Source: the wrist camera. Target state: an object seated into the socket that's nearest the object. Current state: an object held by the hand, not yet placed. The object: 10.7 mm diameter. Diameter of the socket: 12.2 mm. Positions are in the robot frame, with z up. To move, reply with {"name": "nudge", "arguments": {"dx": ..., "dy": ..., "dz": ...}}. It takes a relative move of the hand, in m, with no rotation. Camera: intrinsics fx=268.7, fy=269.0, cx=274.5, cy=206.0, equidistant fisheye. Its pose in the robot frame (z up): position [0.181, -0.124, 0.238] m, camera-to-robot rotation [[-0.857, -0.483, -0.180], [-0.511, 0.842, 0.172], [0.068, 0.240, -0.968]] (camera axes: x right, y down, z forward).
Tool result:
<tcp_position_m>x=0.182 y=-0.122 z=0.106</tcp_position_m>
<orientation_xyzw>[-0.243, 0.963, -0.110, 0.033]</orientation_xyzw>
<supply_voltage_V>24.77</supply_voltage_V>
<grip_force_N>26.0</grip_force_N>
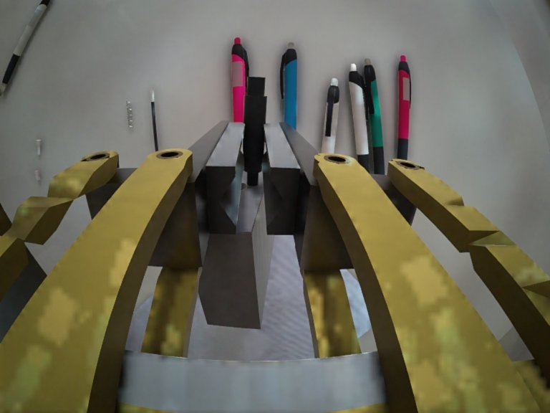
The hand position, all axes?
x=0.182 y=-0.122 z=0.106
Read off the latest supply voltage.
24.77 V
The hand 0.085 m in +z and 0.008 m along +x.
{"name": "nudge", "arguments": {"dx": 0.008, "dy": 0.000, "dz": 0.085}}
